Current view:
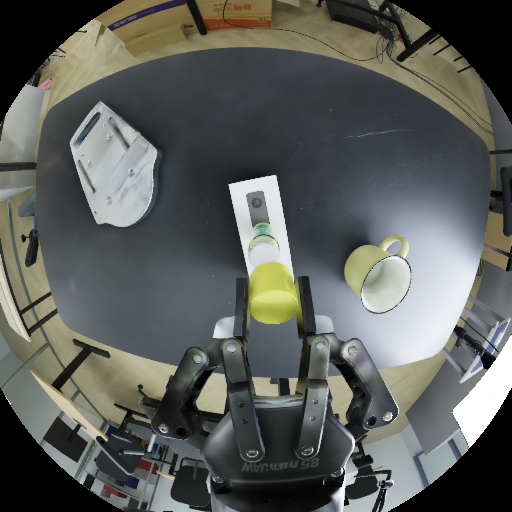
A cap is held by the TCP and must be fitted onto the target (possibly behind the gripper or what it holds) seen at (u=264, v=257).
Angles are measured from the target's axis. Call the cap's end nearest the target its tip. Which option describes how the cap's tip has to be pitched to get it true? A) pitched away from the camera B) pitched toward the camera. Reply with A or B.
A

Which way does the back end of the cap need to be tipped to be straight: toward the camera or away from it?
The back end needs to be tipped toward the camera.

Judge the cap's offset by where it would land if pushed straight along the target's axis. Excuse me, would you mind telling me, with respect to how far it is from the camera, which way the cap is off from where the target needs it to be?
Too far from the camera

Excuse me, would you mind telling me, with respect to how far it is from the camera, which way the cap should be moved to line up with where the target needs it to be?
Nearer the camera

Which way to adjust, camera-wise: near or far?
Near.

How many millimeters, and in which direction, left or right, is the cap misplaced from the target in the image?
3.9 mm, right
